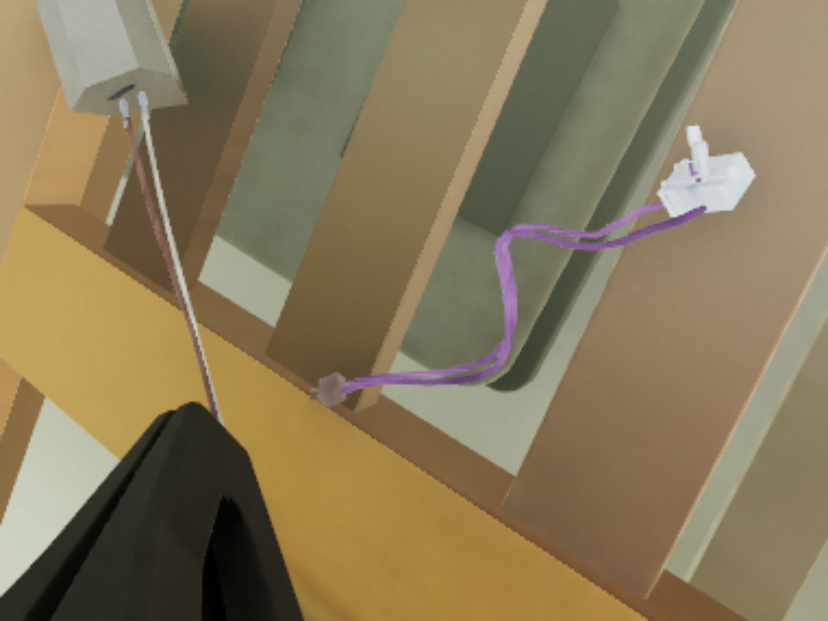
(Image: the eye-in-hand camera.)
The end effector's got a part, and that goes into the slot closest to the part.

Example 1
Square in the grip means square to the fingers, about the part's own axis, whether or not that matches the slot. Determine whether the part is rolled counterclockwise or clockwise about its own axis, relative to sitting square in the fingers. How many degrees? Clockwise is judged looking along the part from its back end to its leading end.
Unclear from this view: somewhere between 28 deg clockwise and 8 deg counterclockwise. A closer look or another angle would help.
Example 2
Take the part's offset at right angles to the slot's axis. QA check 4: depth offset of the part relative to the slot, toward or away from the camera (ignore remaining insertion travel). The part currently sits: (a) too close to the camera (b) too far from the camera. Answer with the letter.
a
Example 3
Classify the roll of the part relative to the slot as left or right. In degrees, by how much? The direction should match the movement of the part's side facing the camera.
Unclear from this view: somewhere between 9 deg left and 26 deg right. A closer look or another angle would help.
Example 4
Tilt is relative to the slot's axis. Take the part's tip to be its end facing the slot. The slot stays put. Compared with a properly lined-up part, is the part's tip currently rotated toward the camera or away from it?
The tip is rotated 19° away from the camera.
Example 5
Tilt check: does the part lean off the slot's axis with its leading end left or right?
Right
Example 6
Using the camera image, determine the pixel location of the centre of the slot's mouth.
[120, 92]
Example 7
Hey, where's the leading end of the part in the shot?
[131, 96]
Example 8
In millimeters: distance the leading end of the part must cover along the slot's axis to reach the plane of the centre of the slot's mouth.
3.7 mm
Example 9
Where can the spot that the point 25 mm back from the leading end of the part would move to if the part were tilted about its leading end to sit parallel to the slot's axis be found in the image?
[168, 201]
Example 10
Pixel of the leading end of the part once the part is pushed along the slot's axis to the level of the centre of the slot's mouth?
[126, 81]
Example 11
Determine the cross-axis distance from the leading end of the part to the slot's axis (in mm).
6.1
